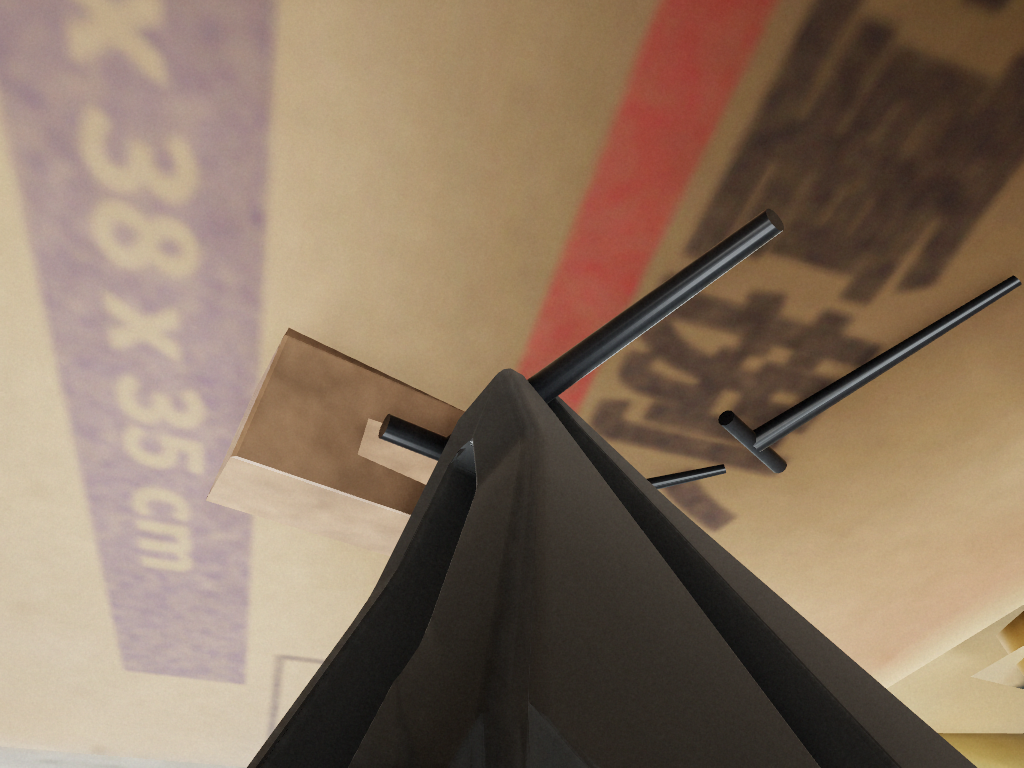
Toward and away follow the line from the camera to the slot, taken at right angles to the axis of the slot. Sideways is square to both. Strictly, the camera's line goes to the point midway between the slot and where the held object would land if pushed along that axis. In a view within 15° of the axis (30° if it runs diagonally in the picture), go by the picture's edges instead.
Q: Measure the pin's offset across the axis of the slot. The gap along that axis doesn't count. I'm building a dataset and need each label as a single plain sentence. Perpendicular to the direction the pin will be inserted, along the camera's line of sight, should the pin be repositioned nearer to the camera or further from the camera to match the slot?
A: It should be repositioned nearer to the camera.
